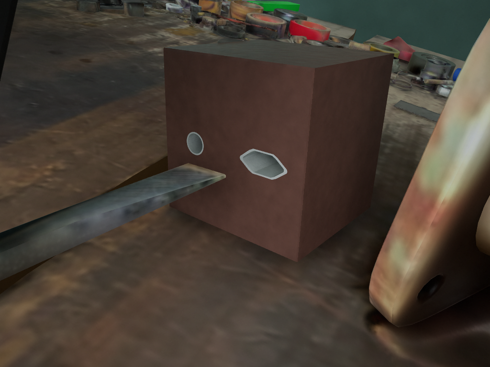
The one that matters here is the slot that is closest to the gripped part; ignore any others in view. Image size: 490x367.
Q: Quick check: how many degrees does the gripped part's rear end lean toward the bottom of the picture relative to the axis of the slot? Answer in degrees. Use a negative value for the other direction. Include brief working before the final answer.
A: Leading end at (206, 170)
50 mm back along its center line: (59, 231)
If it were straight, that would be at (56, 226)
The difference has a component of 5.5 px toward the bottom of the picture
At about 4.31 px/mm, that's 5.5 / 4.31 = 1.3 mm
Its rear end leans asin(1.3 / 50) = 1° that way, so its leading end points toward the top of the picture
Final answer: 1
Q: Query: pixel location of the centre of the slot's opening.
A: (262, 164)
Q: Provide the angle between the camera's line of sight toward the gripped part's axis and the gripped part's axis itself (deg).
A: 47
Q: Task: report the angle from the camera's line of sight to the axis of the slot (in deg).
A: 41
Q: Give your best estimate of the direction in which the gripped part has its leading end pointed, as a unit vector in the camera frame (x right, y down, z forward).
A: [0.62, -0.31, 0.72]
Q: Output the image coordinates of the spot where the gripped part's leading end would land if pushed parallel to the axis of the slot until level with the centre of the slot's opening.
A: (258, 150)
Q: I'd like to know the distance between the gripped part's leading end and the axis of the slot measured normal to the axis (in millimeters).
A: 5.1
